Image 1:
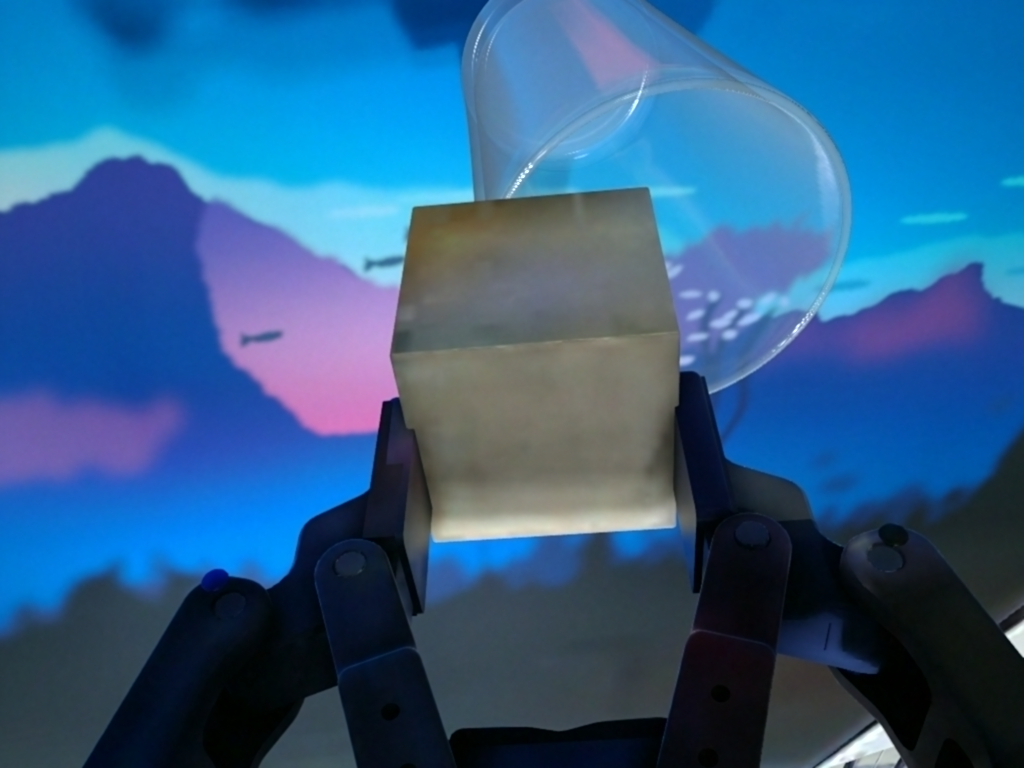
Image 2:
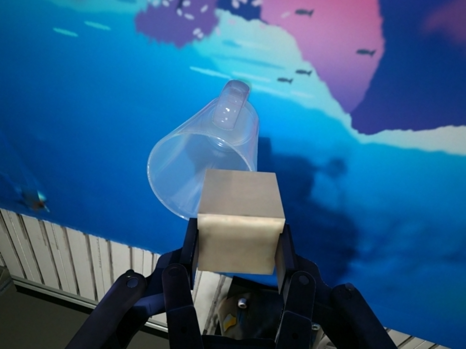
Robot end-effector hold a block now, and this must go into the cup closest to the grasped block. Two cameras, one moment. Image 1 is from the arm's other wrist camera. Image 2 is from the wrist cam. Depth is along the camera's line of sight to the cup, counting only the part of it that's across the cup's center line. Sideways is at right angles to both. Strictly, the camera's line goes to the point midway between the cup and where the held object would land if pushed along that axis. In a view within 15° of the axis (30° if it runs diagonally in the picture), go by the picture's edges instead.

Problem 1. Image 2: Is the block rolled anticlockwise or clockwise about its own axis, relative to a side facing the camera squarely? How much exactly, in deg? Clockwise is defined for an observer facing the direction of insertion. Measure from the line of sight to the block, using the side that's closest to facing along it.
Clockwise, 4°

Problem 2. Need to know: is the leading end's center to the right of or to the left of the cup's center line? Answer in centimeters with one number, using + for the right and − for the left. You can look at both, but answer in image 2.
3.22

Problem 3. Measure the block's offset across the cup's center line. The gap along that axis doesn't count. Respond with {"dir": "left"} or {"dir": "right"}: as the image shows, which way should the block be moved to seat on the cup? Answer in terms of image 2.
{"dir": "left"}

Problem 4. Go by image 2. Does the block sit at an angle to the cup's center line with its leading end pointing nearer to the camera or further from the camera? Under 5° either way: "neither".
neither

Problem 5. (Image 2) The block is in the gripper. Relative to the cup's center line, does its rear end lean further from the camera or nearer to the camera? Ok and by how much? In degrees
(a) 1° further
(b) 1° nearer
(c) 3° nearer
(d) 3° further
c

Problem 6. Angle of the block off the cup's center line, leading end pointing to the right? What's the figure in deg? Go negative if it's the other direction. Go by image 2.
-9

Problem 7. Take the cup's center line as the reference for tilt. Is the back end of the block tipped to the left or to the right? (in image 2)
right
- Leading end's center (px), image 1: (539, 293)
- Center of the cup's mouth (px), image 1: (669, 266)
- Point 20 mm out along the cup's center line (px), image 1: (696, 313)
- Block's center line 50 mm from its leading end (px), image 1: (543, 447)
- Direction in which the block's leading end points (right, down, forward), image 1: [0.00, -0.65, 0.76]
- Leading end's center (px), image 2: (238, 197)
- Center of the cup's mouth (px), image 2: (199, 183)
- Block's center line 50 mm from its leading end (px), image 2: (238, 247)
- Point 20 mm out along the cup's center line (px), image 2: (192, 198)
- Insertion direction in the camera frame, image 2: [0.19, -0.54, 0.82]
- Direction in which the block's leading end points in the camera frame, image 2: [0.02, -0.55, 0.84]
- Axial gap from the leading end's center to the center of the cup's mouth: 0.59 cm
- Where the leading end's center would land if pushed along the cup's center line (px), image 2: (239, 193)
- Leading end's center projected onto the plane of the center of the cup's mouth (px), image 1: (534, 279)
